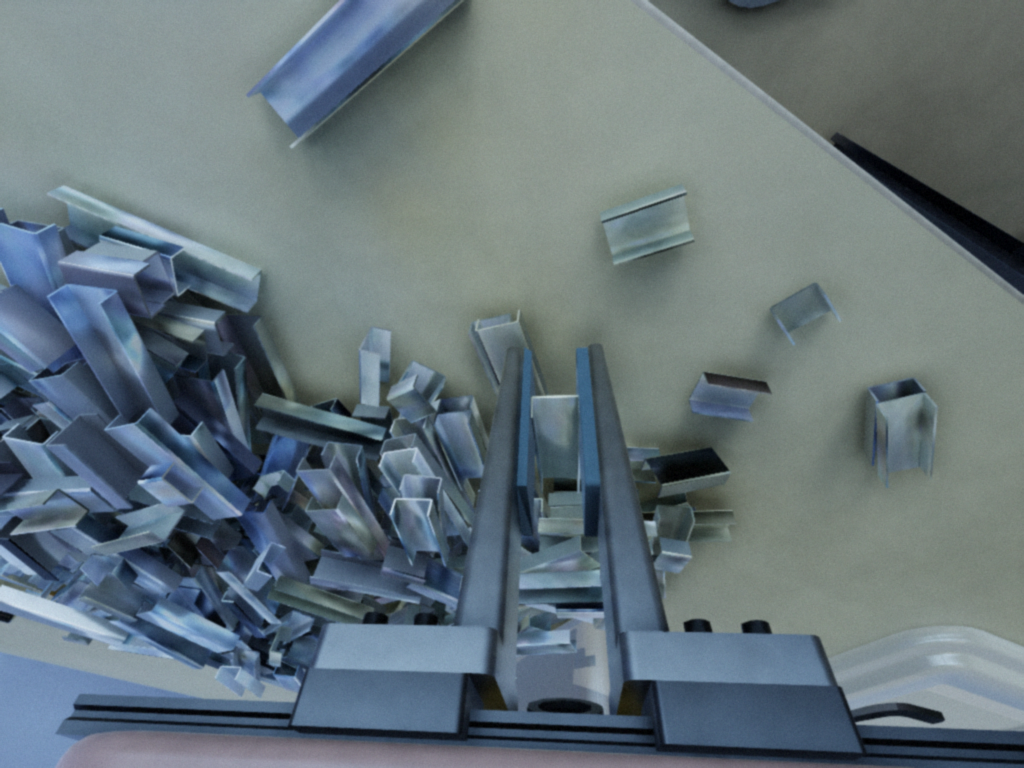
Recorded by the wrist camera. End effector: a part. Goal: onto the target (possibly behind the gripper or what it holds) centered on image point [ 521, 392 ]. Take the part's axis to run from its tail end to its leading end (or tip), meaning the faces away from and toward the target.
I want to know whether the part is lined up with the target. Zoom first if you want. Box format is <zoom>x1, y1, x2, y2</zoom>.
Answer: <zoom>410, 230, 730, 550</zoom>
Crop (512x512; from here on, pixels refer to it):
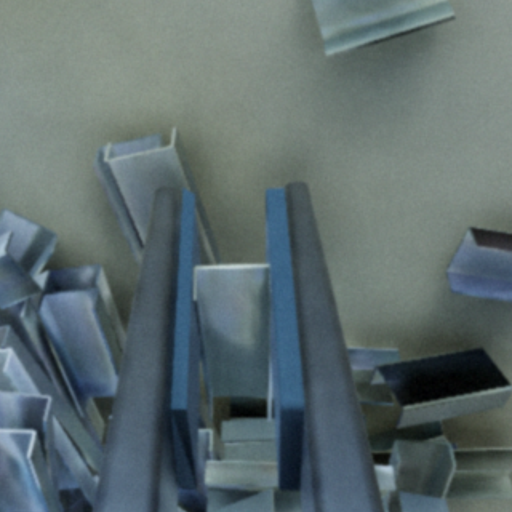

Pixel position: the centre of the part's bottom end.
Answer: (236, 338)

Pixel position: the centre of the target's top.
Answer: (179, 259)

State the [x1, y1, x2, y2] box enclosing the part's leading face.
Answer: [192, 263, 273, 393]

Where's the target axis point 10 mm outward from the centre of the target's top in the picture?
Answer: (175, 297)

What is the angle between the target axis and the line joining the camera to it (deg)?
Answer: 42°

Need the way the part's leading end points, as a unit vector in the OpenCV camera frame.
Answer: [0.03, -0.83, 0.56]

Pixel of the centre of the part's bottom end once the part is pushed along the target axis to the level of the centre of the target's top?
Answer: (237, 296)

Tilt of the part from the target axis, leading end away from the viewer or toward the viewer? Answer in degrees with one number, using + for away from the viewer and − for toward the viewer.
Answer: -15

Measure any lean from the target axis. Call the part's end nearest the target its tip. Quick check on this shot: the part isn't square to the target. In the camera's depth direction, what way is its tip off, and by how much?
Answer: Toward the camera, 15°

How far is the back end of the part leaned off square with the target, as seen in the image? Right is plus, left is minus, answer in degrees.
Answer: 3°

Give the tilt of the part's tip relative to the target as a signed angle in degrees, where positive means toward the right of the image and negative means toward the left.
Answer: -3°

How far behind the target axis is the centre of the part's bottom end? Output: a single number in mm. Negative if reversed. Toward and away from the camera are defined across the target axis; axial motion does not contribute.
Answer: 8.7

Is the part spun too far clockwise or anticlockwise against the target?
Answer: clockwise

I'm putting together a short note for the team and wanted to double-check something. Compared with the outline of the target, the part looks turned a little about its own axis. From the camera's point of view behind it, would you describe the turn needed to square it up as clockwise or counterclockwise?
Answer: Counterclockwise

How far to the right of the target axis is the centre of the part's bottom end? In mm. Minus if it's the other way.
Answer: 11.4

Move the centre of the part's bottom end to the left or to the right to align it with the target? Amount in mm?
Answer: Left, 11.4 mm

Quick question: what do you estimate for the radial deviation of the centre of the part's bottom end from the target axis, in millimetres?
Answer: 14.4 mm
